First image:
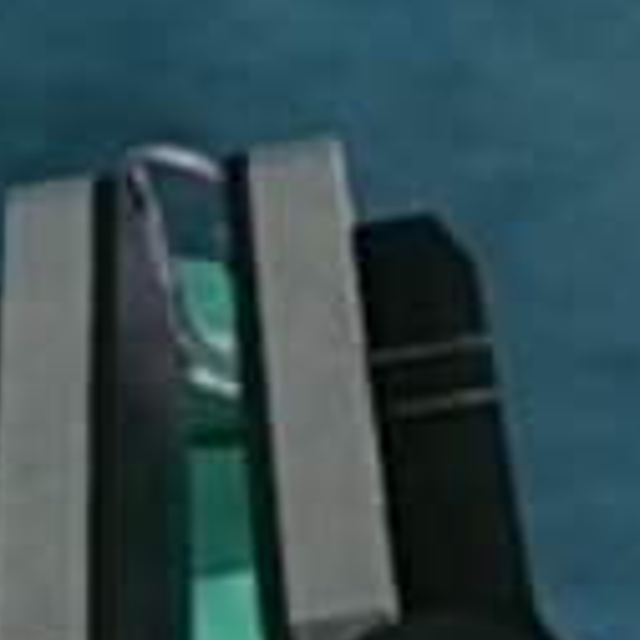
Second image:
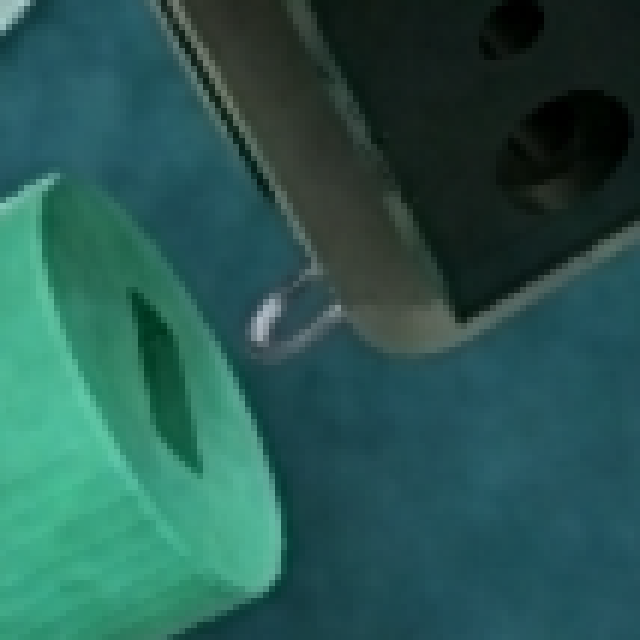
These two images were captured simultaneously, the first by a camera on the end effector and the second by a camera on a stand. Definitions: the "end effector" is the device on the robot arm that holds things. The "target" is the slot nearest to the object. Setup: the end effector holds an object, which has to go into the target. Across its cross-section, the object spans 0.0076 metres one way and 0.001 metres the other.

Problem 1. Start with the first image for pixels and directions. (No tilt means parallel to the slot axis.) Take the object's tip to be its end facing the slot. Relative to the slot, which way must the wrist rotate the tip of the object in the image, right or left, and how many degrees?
Left, 13 degrees
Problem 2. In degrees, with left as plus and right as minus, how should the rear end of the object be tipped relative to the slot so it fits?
-13°
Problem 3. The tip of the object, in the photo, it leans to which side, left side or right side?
right
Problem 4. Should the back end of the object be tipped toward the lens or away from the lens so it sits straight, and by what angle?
Away from the lens, 5°
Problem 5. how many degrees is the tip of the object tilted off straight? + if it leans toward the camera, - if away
-5°
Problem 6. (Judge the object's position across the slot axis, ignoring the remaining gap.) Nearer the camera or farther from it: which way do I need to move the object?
Farther from it.
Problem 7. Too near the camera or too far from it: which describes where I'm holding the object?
Too near the camera.
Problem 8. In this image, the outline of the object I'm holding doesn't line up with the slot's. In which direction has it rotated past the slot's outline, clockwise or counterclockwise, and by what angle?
Clockwise, 21°.
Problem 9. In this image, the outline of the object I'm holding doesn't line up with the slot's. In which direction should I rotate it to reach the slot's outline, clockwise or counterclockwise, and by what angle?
Counterclockwise, 21°.
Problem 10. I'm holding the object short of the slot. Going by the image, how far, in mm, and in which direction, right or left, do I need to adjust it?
4.1 mm, left
